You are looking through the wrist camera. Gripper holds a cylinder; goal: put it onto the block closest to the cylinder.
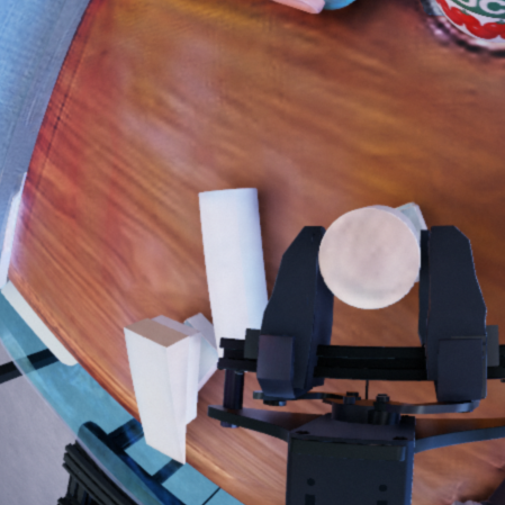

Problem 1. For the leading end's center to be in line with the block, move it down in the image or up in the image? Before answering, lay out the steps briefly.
Leading end at (378, 246), block at (391, 252)
Gap along the axis ≈ 18.7 mm
Pushed straight on, it lands at (386, 240)
Its miss has a component of 12.1 px up in the image
Scale that way ≈ 2.46 px/mm
Offset = 12.1 / 2.46 = 4.9 mm
So: down
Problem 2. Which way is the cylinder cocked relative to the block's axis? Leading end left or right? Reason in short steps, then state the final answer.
Leading end at (378, 246)
20 mm back along its center line: (372, 255)
If it were straight, that would be at (365, 255)
The difference has a component of 6.3 px right
At about 3.14 px/mm, that's 6.3 / 3.14 = 2.0 mm
Its back end leans asin(2.0 / 20) = 6° that way, so its leading end points left
So: left
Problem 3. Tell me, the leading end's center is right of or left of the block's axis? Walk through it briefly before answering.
Leading end at (378, 246), block at (391, 252)
Gap along the axis ≈ 18.7 mm
Pushed straight on, it lands at (386, 240)
Its miss has a component of 4.7 px left
Scale that way ≈ 2.45 px/mm
Offset = 4.7 / 2.45 = 1.9 mm
So: left
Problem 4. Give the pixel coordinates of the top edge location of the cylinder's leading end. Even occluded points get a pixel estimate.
(378, 205)
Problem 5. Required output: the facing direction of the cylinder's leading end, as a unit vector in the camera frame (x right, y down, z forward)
[0.18, -0.03, 0.98]
